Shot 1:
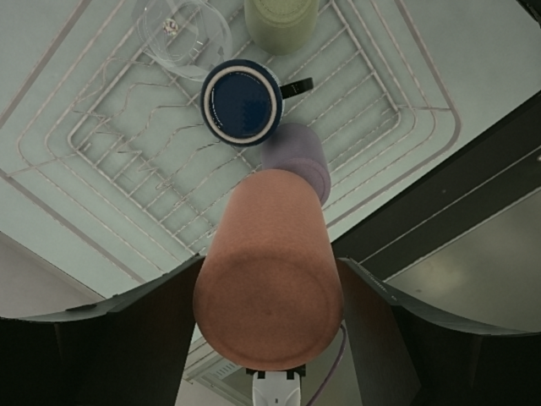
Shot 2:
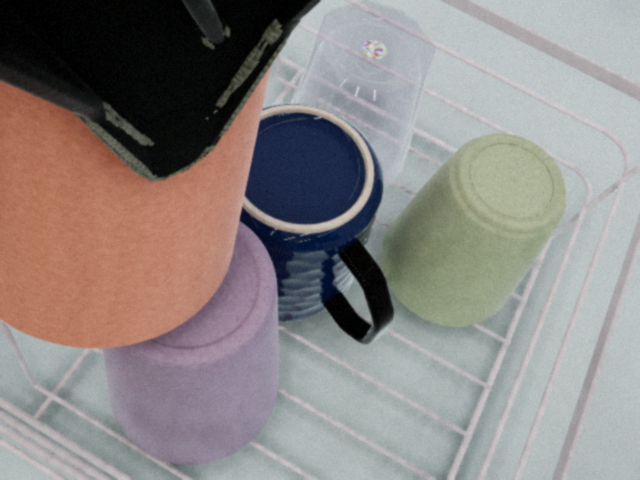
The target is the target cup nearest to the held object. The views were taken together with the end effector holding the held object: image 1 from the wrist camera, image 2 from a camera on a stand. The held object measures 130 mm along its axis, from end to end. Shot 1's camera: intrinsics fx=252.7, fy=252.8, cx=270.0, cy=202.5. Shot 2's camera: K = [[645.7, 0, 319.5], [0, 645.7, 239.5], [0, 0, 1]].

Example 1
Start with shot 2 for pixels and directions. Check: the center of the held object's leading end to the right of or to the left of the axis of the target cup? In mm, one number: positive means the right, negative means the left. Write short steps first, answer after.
Leading end at (102, 223), target cup at (188, 280)
Gap along the axis ≈ 13.1 mm
Pushed straight on, it lands at (108, 240)
Its miss has a component of 71.5 px to the left
Scale that way ≈ 3.0 px/mm
Offset = 71.5 / 3.0 = 23.8 mm
Answer: -23.8

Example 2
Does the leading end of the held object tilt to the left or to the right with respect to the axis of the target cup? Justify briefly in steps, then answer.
Leading end at (102, 223)
30 mm back along its center line: (104, 170)
If it were straight, that would be at (87, 174)
The difference has a component of 17.7 px to the right
At about 3.63 px/mm, that's 17.7 / 3.63 = 4.9 mm
Its rear end leans asin(4.9 / 30) = 9° that way, so its leading end points to the left
Answer: left

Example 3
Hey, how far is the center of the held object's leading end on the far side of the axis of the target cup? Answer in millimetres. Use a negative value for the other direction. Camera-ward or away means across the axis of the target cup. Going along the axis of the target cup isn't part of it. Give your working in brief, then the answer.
Shot 2: leading end at (102, 223), target cup at (188, 280)
Shot 1: leading end at (273, 216), target cup at (298, 189)
Let g be the gap along the axis, d the offset away from shot 2's camera, and s the offset to the right in shot 2
s ≈ -23.8 mm
In shot 2 it looks 20.9 mm out along the axis: 0.39 g + 0.91 d + 0.12 s = 20.9
In shot 1 it looks 19.7 mm out along the axis: 0.38 g - 0.3 d - 0.88 s = 19.7
Solving: g = 13.0 mm, d = 20.6 mm
Answer: 20.6
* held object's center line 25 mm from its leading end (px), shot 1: (273, 226)
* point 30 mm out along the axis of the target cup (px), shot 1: (301, 202)
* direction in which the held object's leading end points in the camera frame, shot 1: [0.03, -0.26, 0.96]
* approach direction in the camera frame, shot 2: [-0.15, 0.45, 0.88]
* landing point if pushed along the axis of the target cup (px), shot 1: (274, 210)
